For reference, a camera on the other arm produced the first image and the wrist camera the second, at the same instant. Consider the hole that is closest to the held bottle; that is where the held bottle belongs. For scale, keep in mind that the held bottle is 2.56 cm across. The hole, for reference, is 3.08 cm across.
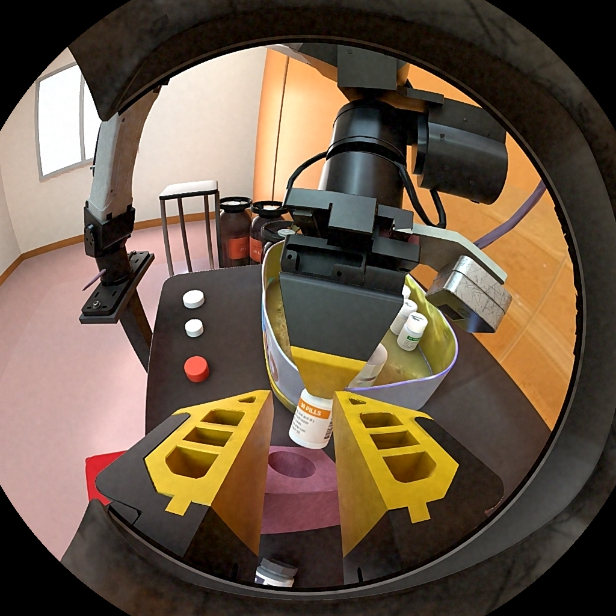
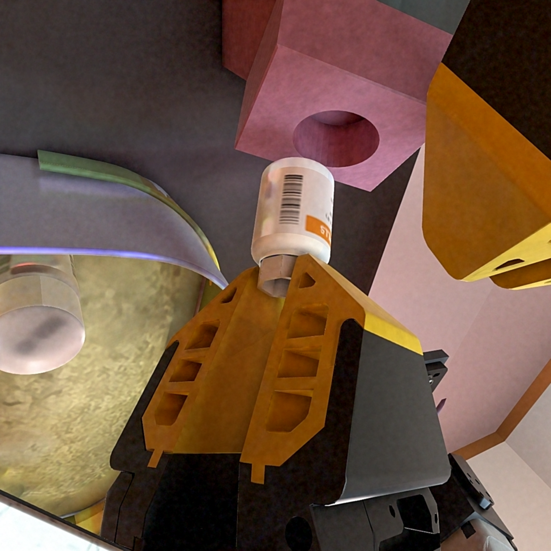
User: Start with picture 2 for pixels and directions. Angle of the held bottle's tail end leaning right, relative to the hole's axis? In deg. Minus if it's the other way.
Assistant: 1
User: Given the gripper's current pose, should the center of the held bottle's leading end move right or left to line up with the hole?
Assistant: Right
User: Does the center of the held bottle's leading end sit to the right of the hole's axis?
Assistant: No
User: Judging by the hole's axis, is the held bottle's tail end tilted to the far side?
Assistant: No
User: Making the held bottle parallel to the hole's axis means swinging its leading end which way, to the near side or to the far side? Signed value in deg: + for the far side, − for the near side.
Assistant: -4
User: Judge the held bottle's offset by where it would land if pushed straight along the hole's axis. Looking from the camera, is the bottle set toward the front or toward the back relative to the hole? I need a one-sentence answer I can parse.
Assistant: It is set toward the back.
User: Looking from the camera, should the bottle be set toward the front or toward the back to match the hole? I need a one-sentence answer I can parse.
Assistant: It should be set toward the front.
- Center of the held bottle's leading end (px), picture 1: [307, 438]
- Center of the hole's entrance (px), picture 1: [291, 463]
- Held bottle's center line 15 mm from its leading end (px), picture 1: [314, 419]
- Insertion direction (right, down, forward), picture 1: [-0.26, 0.96, -0.09]
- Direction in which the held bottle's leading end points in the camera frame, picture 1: [-0.29, 0.96, -0.03]
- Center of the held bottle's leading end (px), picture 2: [297, 179]
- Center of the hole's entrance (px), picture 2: [335, 141]
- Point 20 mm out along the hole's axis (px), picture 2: [330, 189]
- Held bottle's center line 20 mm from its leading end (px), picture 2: [292, 228]
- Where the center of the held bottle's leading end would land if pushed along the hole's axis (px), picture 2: [302, 144]
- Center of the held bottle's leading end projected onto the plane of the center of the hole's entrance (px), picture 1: [301, 458]
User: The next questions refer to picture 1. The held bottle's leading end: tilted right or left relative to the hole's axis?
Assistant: Left
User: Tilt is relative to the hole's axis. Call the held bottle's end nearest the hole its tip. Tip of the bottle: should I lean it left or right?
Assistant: Right.
